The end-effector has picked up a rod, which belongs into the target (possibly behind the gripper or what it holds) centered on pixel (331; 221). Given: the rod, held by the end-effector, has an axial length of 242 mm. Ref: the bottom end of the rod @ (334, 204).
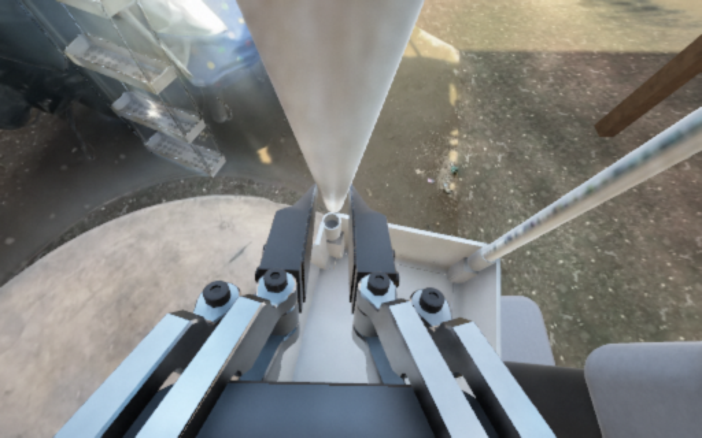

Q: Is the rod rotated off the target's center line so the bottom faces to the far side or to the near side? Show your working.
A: Bottom at (334, 204)
50 mm back along its center line: (333, 198)
If it were straight, that would be at (333, 171)
The difference has a component of 23.9 px to the near side
At about 1.28 px/mm, that's 23.9 / 1.28 = 18.7 mm
Its tail end leans asin(18.7 / 50) = 22° that way, so its bottom points to the far side
=> Far side

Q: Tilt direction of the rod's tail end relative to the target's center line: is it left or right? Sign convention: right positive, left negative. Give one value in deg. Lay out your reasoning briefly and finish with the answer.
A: Bottom at (334, 204)
50 mm back along its center line: (333, 198)
If it were straight, that would be at (333, 171)
The difference has a component of 0.4 px left
At about 1.48 px/mm, that's 0.4 / 1.48 = 0.3 mm
Its tail end leans asin(0.3 / 50) = 0° that way
=> 0

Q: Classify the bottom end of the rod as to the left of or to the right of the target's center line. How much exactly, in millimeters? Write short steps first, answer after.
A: Bottom at (334, 204), target at (331, 221)
Gap along the axis ≈ 36.7 mm
Pushed straight in, it lands at (334, 221)
Its miss has a component of 2.6 px right
Scale that way ≈ 1.05 px/mm
Offset = 2.6 / 1.05 = 2.5 mm
=> 2.5 mm right
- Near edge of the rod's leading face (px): (334, 212)
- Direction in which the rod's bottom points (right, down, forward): [-0.06, 0.02, 1.00]
